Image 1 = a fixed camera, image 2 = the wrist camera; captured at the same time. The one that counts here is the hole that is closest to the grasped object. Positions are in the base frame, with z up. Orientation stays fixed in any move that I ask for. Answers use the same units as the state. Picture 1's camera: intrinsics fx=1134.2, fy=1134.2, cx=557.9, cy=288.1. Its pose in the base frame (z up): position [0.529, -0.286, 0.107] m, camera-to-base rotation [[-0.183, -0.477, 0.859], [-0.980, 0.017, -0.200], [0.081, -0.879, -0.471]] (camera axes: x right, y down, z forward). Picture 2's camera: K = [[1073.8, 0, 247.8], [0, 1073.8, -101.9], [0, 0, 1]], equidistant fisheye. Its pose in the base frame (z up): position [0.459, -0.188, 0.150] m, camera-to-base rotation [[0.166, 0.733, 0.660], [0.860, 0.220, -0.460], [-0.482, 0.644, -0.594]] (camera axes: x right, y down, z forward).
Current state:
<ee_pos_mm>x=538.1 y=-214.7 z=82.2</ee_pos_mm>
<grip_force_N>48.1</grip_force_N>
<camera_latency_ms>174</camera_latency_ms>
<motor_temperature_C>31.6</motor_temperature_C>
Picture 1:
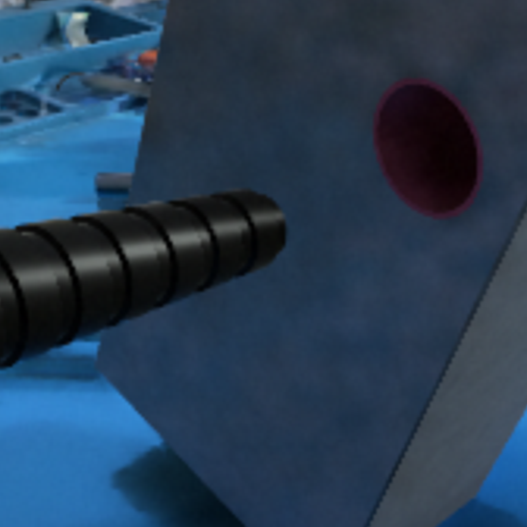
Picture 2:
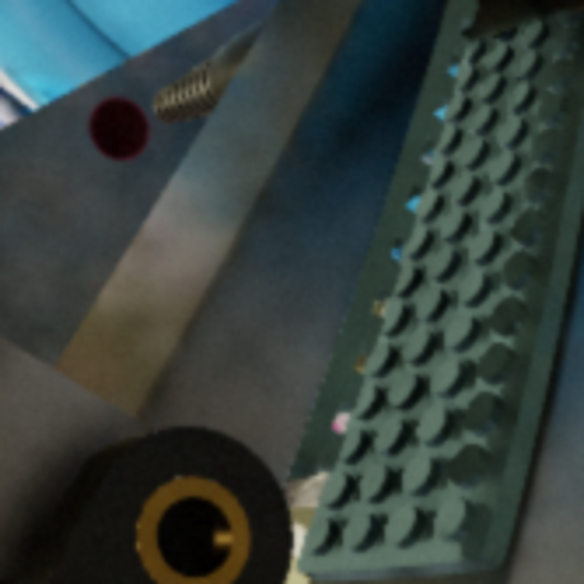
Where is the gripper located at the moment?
x=538.1 y=-214.7 z=82.2
